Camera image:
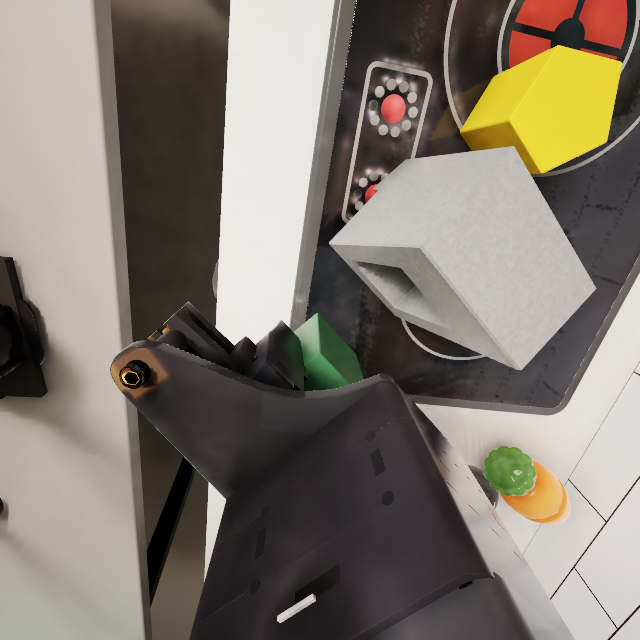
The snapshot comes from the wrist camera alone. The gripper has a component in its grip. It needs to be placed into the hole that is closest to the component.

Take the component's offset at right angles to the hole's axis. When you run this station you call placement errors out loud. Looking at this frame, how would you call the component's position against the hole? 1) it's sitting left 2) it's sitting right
2

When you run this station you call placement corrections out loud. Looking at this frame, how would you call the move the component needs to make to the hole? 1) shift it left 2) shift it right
1

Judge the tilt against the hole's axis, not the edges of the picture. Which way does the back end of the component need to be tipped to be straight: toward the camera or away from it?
The back end needs to be tipped toward the camera.

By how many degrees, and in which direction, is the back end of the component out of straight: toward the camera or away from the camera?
12°, away from the camera

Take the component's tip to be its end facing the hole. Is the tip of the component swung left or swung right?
It's swung right.

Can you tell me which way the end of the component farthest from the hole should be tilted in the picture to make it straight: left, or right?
Right

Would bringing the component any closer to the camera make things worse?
Yes
